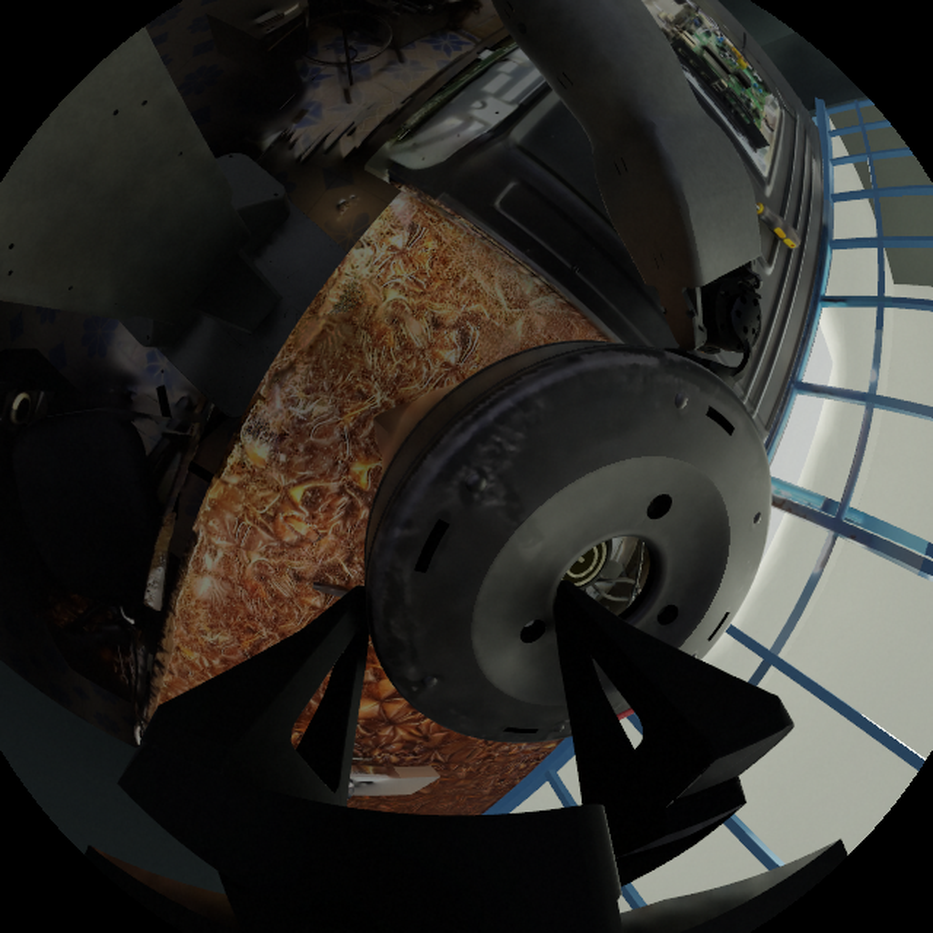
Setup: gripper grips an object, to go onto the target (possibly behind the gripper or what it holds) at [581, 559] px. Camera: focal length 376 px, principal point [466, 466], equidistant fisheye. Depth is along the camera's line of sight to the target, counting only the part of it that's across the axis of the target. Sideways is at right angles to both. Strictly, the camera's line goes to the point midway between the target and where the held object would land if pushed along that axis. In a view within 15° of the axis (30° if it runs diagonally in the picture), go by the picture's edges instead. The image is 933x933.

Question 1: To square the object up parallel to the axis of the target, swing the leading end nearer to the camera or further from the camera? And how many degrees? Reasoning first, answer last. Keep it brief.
Leading end at [581, 558]
30 mm back along its center line: [621, 604]
If it were straight, that would be at [632, 599]
The difference has a component of 4.5 px nearer to the camera
At about 1.78 px/mm, that's 4.5 / 1.78 = 2.5 mm
Its back end leans asin(2.5 / 30) = 5° that way, so its leading end points further from the camera
So: 5° nearer
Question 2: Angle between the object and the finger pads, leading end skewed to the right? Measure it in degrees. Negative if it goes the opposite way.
-9
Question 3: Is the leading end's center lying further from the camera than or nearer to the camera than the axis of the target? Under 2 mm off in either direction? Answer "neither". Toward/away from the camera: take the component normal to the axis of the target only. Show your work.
Leading end at [581, 558], target at [581, 559]
Gap along the axis ≈ 13.4 mm
Pushed straight on, it lands at [562, 544]
Its miss has a component of 24.6 px nearer to the camera
Scale that way ≈ 1.74 px/mm
Offset = 24.6 / 1.74 = 14.1 mm
So: nearer
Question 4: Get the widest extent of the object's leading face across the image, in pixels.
394
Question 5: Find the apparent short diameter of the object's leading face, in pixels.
321
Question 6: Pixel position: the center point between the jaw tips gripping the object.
[461, 600]
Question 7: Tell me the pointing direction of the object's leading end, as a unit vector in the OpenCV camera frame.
[-0.17, -0.28, 0.95]
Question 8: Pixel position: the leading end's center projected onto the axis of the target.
[599, 574]
